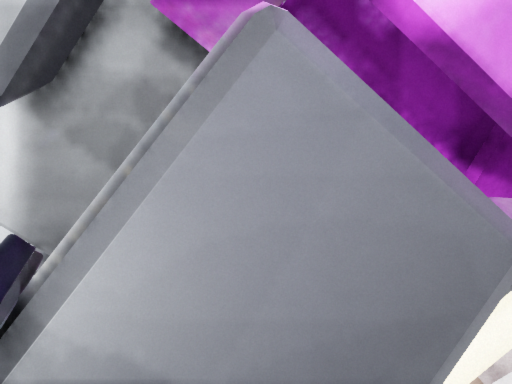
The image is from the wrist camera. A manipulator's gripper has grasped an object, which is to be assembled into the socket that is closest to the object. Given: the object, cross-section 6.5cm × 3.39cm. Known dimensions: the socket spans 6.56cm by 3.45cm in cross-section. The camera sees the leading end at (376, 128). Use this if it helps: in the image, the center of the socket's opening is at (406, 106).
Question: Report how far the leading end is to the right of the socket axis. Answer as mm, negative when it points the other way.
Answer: -2.7
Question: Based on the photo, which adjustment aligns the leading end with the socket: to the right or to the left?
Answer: Right
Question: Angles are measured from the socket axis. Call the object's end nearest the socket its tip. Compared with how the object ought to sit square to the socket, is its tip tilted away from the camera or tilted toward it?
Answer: Toward it
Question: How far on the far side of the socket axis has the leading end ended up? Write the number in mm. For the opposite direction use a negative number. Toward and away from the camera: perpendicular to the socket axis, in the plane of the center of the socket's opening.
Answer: -7.9
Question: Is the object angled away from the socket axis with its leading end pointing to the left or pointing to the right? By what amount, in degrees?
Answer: Right, 3°
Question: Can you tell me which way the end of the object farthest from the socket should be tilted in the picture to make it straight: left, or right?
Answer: Right
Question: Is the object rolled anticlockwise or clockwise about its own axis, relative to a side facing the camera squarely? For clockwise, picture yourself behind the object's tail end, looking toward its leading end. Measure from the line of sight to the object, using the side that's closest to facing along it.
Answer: Clockwise
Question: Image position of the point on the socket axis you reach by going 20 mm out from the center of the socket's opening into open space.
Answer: (355, 185)
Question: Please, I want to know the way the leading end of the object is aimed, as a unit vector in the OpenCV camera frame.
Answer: [0.60, -0.80, 0.07]
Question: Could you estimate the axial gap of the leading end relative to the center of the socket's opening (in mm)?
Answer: 10.6 mm
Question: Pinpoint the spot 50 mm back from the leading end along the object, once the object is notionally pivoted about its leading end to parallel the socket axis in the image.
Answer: (225, 357)
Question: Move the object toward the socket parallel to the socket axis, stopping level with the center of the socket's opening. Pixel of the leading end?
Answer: (405, 84)
